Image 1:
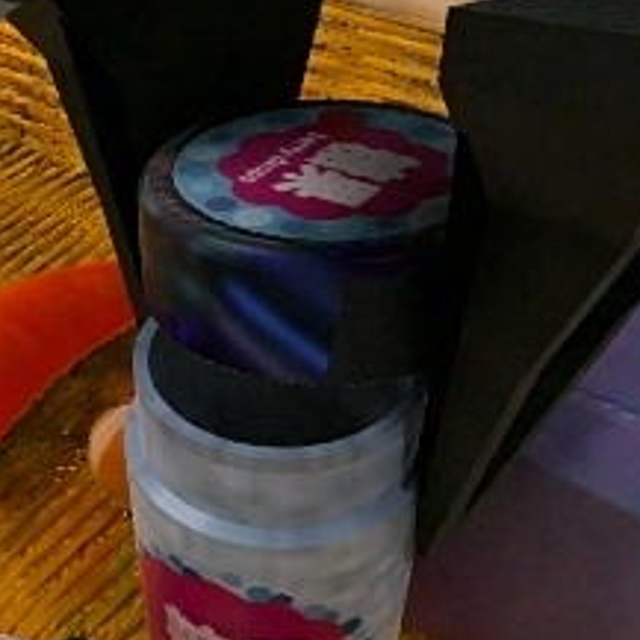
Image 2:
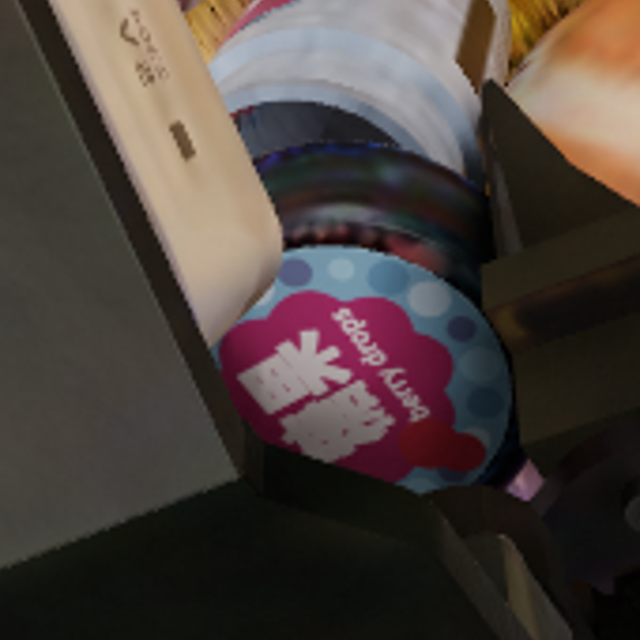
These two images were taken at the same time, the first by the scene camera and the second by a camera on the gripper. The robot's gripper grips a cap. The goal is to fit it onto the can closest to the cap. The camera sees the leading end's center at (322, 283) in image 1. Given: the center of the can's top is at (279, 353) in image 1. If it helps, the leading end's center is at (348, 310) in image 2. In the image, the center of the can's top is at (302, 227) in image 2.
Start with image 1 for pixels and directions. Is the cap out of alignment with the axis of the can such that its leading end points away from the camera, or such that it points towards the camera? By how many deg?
Towards, 6°
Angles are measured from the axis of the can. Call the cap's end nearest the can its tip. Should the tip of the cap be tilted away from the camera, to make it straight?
Yes
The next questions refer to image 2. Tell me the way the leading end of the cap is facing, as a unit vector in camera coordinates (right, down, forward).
[0.09, -0.39, 0.92]
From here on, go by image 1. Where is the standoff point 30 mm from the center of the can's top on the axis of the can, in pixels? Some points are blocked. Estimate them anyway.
(286, 154)
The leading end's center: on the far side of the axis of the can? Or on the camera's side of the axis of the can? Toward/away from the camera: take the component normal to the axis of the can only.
Far side
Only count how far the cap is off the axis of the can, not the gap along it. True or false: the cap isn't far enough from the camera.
False
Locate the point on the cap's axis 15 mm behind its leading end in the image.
(327, 182)
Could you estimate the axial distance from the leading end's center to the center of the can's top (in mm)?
4.6 mm
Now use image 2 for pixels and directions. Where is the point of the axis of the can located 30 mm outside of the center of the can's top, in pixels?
(248, 356)
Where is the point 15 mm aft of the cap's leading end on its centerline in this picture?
(340, 382)
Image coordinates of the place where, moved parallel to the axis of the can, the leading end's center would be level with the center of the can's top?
(354, 292)
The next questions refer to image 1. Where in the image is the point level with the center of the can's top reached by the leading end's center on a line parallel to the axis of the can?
(320, 310)
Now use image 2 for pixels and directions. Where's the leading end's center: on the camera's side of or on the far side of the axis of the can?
Far side
